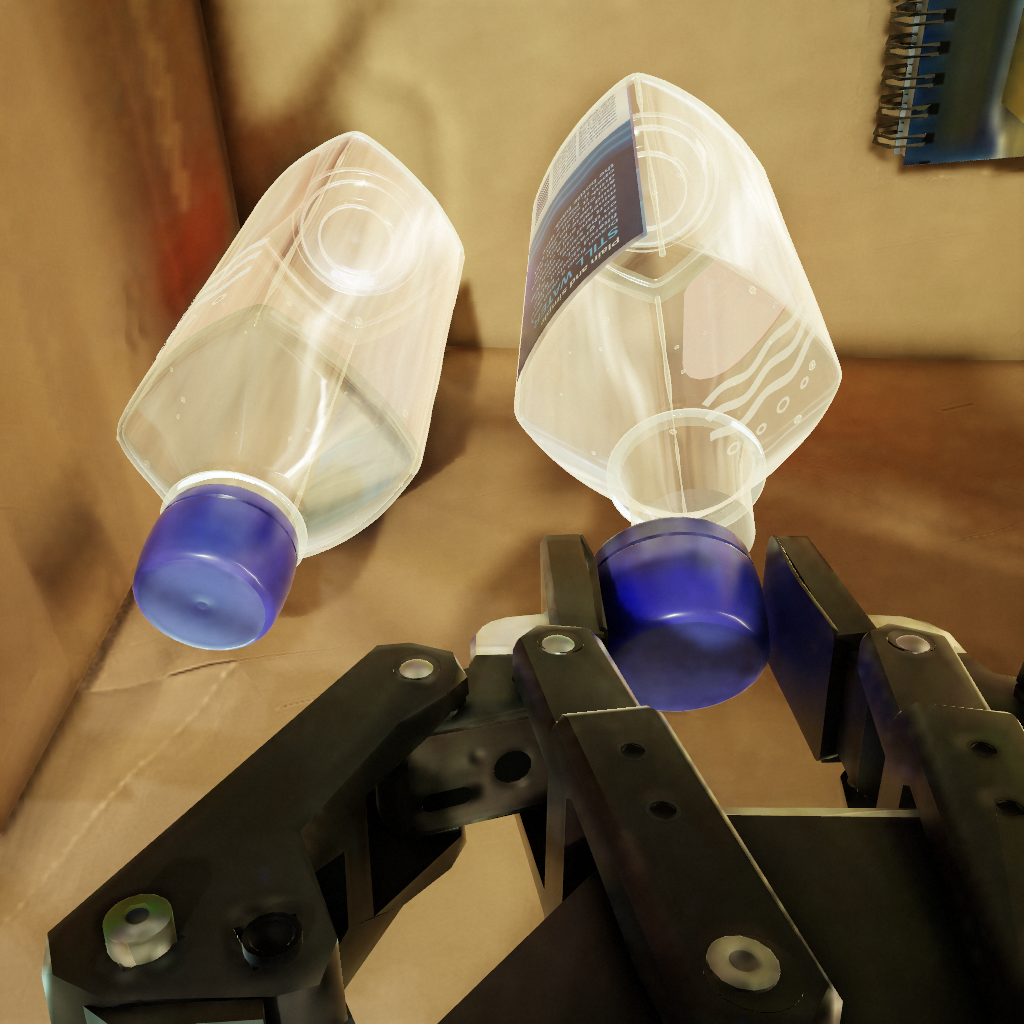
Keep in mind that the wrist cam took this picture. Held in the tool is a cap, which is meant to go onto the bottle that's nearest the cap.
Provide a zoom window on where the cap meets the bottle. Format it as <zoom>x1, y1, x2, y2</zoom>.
<zoom>430, 410, 770, 750</zoom>
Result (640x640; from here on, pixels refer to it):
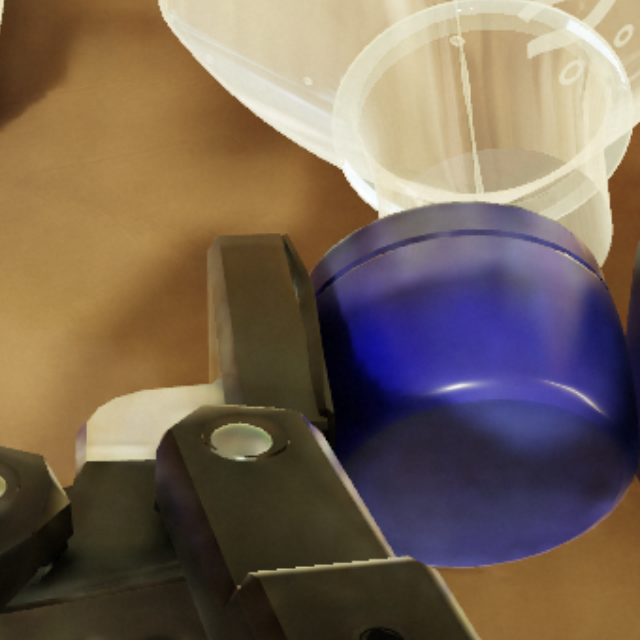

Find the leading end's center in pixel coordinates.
(447, 302)

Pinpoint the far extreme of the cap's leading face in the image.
(459, 395)

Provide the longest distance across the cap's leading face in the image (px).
310 px

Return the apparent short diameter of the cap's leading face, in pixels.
198 px

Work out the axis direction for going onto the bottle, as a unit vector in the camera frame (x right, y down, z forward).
[0.05, -0.64, 0.77]

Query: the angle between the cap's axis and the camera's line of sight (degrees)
50 deg

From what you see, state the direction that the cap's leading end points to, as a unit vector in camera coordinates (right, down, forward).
[-0.01, -0.71, 0.70]

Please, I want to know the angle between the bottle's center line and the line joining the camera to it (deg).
41 deg

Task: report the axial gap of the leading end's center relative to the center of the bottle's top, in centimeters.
0.81 cm

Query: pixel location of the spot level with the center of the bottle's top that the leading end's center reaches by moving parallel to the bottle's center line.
(442, 247)

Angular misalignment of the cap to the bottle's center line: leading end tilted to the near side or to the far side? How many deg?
near side, 7 deg

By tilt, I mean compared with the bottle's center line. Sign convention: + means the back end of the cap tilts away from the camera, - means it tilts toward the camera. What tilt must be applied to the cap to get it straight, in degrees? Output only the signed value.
-7

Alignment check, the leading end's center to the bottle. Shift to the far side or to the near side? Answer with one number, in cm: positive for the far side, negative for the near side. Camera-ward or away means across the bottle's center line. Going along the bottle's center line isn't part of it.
-0.04

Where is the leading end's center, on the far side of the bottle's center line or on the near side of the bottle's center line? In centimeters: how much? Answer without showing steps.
far side, 0.04 cm

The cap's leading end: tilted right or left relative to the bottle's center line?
left

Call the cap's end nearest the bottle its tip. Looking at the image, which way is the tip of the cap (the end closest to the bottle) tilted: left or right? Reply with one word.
left

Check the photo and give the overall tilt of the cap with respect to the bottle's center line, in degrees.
7 deg
